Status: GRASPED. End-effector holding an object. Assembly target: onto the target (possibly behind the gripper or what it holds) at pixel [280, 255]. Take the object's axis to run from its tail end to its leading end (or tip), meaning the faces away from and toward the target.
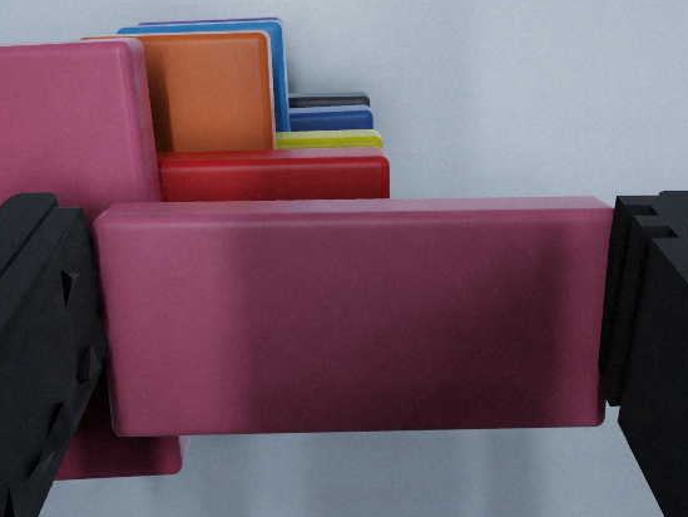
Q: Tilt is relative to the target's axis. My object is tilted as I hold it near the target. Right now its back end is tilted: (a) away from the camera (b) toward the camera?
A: b
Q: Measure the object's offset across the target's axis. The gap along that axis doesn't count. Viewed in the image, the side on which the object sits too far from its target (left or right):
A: Right
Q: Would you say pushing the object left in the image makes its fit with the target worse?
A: No
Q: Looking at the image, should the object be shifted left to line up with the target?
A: Yes
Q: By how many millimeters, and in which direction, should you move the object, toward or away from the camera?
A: 1.0 mm toward the camera
